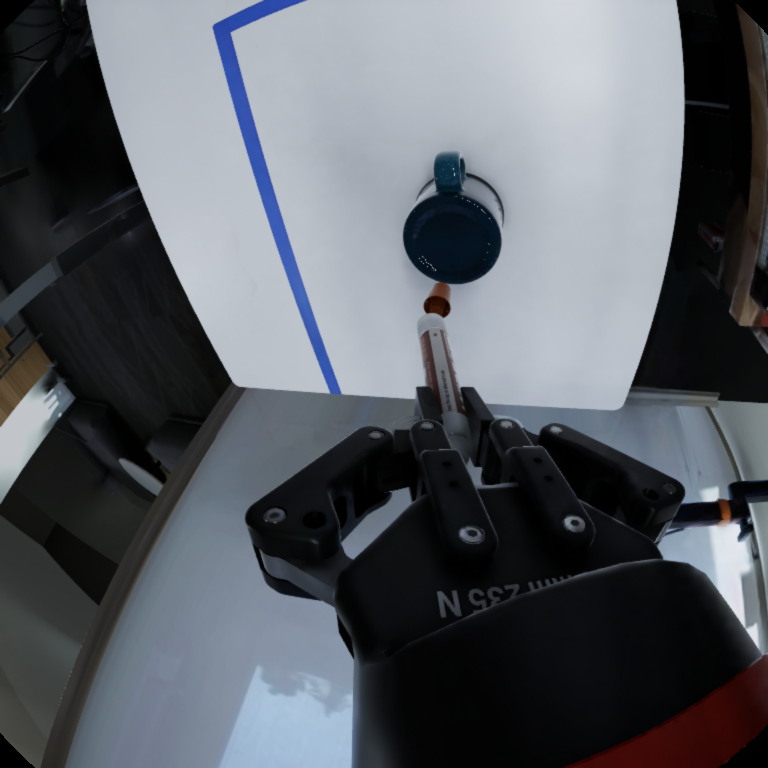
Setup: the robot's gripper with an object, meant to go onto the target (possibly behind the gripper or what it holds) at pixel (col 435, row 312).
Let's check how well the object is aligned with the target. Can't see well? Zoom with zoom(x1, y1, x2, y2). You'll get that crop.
zoom(390, 290, 490, 390)
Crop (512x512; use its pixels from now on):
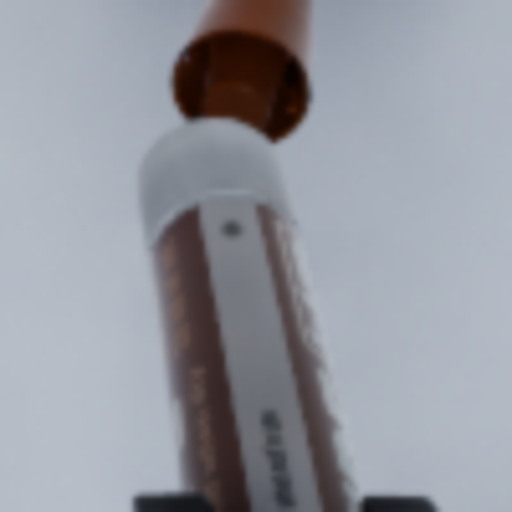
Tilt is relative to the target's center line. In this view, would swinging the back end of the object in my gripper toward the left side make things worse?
No
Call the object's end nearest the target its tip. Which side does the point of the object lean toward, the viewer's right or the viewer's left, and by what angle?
The viewer's left, 15°
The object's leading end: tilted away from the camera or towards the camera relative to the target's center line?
Away
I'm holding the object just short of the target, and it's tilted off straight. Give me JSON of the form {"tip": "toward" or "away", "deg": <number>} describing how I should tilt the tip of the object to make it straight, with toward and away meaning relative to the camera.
{"tip": "toward", "deg": 6}
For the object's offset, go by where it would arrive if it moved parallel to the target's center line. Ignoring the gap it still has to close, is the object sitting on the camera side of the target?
Yes
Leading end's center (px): [210, 180]
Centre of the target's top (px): [234, 112]
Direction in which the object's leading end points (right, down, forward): [0.00, -0.67, 0.74]
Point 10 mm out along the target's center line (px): [222, 155]
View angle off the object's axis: 34°
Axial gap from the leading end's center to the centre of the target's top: 2.00 cm
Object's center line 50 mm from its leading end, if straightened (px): [128, 465]
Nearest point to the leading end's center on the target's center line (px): [209, 201]
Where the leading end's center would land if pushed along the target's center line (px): [235, 92]
